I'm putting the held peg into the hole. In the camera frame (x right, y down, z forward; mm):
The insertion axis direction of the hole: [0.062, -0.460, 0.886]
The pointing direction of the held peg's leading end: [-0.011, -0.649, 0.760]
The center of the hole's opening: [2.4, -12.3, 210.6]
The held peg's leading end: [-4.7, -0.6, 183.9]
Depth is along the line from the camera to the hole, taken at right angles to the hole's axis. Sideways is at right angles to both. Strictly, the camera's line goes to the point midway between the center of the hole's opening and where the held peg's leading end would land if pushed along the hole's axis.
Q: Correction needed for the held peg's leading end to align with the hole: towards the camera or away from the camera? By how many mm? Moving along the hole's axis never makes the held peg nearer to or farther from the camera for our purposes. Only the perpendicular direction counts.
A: Away, 1 mm

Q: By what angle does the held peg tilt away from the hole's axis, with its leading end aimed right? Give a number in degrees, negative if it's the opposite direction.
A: -6

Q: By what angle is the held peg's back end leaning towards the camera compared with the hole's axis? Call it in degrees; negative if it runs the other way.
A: -12

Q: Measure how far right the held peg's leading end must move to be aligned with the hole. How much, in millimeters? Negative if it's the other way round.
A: 6
